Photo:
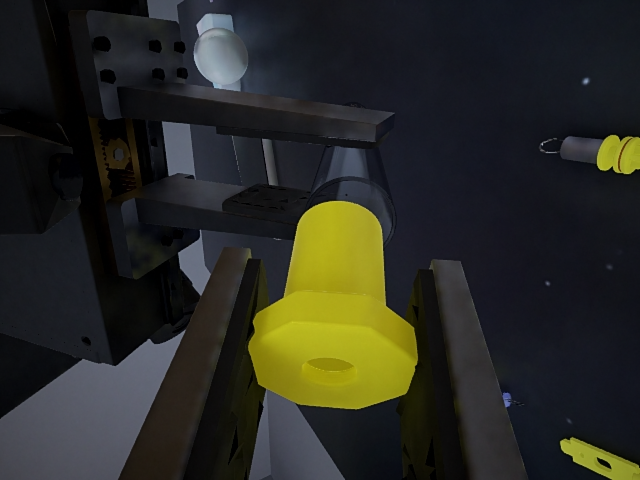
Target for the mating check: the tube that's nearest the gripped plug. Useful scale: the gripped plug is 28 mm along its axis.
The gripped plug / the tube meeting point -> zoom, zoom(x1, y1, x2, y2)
zoom(200, 70, 520, 390)
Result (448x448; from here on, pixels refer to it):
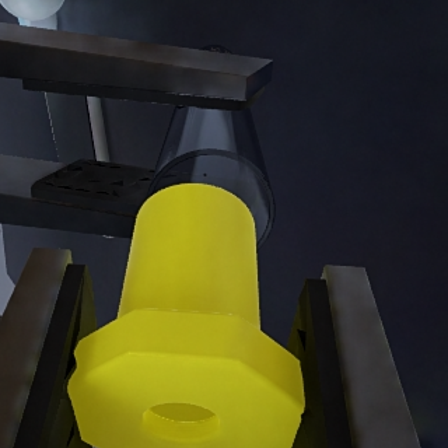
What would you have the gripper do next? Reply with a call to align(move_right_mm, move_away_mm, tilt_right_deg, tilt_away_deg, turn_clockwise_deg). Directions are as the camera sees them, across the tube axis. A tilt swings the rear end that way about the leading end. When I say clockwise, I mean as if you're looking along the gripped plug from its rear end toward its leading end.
align(1.9, 0.1, 0, -20, 0)
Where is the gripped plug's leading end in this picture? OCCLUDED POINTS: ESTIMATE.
(195, 227)
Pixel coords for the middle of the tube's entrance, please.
(209, 213)
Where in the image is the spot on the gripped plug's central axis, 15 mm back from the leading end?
(188, 316)
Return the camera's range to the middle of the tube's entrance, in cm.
8.3 cm
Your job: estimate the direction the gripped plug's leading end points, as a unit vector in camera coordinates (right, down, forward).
[0.08, -0.70, 0.71]
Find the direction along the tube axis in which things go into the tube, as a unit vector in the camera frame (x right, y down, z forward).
[0.08, -0.41, 0.91]
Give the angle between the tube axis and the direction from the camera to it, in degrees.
22
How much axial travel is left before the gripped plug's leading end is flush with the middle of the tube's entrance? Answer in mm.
5.8 mm
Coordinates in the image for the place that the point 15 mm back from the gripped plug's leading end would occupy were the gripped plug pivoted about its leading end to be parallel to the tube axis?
(190, 280)
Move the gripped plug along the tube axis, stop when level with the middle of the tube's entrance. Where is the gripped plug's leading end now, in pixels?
(196, 211)
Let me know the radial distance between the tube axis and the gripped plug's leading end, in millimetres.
1.9
